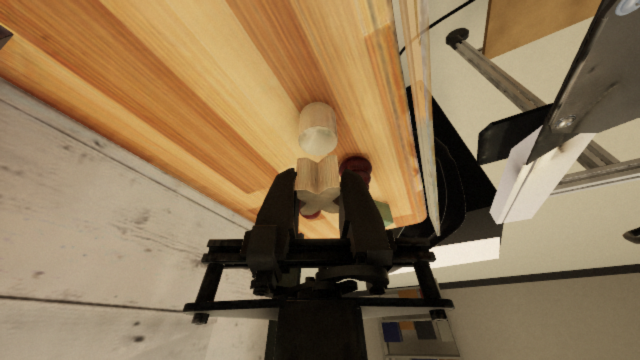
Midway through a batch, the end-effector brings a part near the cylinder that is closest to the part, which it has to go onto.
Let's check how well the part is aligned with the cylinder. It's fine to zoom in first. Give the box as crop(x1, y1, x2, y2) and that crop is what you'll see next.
crop(240, 100, 380, 240)
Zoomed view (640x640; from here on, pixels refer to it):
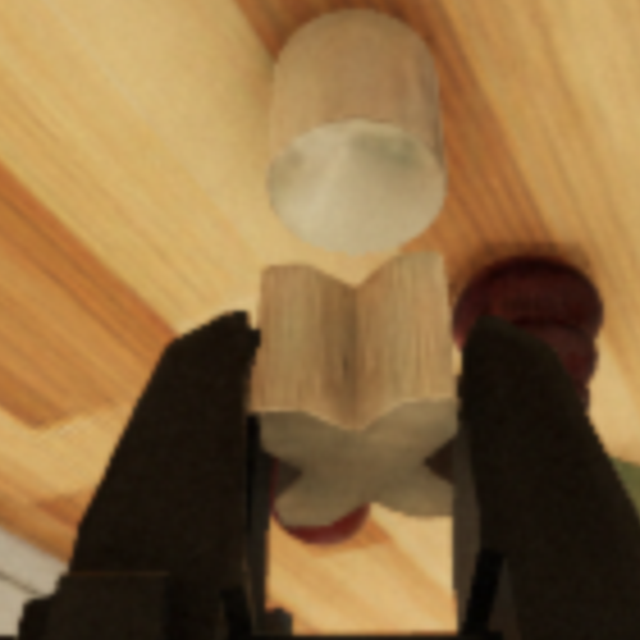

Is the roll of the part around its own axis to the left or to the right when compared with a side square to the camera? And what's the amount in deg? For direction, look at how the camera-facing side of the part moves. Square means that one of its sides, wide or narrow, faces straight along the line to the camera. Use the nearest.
Left, 6°

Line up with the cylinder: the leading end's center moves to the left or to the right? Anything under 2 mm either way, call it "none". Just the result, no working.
none

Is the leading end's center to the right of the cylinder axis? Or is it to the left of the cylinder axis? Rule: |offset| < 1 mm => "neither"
neither

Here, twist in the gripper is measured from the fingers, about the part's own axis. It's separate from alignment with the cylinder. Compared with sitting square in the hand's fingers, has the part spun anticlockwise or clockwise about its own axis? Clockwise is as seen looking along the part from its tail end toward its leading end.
Anticlockwise
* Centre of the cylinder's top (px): (357, 193)
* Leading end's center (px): (360, 324)
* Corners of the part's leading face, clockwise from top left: (257, 264), (443, 248), (450, 376), (290, 388)
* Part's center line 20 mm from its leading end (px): (362, 440)
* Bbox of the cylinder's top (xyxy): [266, 117, 448, 257]
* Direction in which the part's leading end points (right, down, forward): [-0.01, -0.75, 0.66]
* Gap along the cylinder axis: 29 mm
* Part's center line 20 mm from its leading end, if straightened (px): (362, 445)
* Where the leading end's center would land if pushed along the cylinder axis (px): (358, 185)
